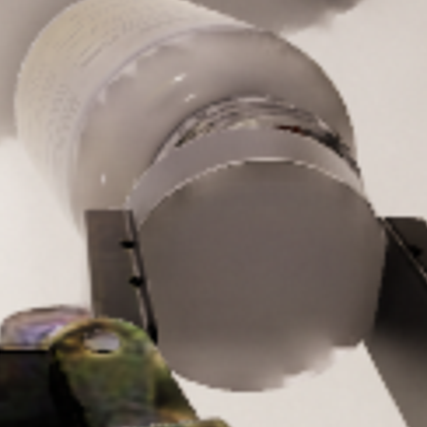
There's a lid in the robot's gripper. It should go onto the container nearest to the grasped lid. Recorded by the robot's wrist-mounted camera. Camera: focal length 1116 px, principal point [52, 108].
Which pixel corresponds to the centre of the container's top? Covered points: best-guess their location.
[269, 220]
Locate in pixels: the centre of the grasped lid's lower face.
[243, 243]
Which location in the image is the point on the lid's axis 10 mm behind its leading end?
[255, 277]
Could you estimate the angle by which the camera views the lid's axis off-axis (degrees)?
31°
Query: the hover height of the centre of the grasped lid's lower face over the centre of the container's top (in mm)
10 mm
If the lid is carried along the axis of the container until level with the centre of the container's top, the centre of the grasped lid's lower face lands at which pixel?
[221, 222]
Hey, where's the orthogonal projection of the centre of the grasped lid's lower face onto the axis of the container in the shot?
[294, 241]
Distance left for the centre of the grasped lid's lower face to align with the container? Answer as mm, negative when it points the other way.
-8
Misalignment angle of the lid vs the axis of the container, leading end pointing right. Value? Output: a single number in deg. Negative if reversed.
11
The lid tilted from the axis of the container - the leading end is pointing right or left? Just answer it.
Right
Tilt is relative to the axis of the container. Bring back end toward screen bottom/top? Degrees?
Toward screen top, 10°
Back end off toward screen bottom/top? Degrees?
Toward screen bottom, 10°
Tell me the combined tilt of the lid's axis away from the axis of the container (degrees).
14°
